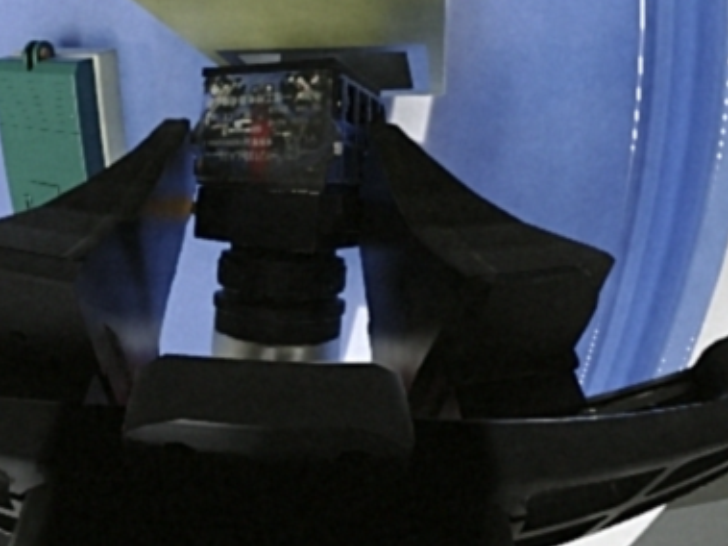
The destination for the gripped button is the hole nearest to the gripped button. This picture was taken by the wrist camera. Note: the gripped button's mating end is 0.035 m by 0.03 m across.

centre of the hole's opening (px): (332, 74)
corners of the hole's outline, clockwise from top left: (236, 54), (406, 51), (414, 89), (277, 90)
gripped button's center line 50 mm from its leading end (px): (280, 290)
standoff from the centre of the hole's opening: 2 mm
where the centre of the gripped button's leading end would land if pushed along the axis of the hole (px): (295, 71)
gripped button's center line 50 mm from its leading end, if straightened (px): (278, 291)
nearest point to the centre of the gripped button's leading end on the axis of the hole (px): (332, 81)

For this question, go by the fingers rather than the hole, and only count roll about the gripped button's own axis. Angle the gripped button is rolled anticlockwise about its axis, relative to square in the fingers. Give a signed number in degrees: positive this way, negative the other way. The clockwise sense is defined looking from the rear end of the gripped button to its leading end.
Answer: 28

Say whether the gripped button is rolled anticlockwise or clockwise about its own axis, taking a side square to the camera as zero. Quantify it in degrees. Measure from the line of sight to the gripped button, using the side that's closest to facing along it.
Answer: anticlockwise, 28°

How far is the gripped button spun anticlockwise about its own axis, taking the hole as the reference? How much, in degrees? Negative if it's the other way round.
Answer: 12

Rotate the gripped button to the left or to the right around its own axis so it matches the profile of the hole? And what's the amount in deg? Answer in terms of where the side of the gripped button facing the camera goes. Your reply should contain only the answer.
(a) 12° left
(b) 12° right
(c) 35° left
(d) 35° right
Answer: b

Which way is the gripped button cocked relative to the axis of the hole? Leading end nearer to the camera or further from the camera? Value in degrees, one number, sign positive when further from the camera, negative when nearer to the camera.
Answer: -1

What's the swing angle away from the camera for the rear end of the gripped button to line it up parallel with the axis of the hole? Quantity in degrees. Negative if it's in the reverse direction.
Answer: -1
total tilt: 1°
